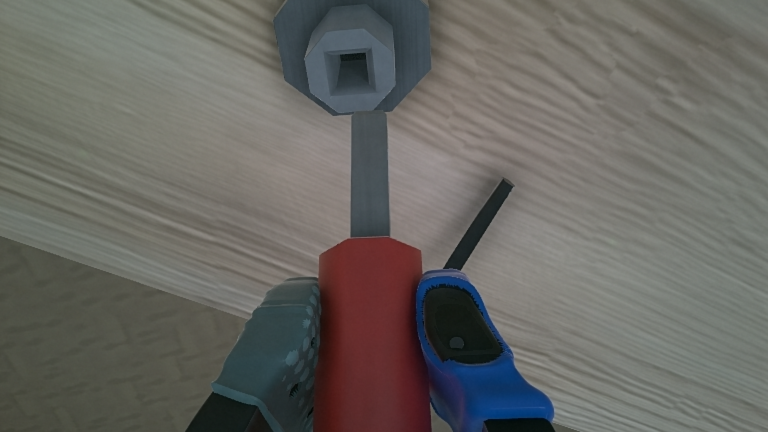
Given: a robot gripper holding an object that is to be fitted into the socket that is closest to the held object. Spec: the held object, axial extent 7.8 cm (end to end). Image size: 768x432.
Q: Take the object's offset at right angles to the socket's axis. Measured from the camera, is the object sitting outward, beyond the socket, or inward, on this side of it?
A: Inward

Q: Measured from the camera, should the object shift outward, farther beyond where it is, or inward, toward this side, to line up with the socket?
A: Outward

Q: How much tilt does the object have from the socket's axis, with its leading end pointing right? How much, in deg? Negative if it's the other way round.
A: -4

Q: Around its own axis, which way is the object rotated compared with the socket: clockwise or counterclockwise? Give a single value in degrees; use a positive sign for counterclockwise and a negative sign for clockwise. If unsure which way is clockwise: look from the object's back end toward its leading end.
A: -2

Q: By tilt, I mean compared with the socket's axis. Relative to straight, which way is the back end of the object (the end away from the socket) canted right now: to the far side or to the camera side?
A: Far side

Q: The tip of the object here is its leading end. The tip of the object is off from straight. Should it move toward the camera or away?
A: away

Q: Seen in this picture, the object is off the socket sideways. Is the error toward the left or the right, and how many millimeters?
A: Toward the right, 5.8 mm

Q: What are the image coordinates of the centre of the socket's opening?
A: x=350, y=72

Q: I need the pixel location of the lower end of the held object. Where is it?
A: x=369, y=118

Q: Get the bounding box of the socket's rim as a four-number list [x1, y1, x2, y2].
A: [325, 49, 374, 94]

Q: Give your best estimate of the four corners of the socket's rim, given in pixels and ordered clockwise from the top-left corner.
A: x=325, y=53, x=370, y=49, x=374, y=91, x=331, y=94

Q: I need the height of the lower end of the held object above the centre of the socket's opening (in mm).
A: 36.5

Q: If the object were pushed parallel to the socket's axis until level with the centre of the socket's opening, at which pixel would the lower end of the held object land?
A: x=373, y=55
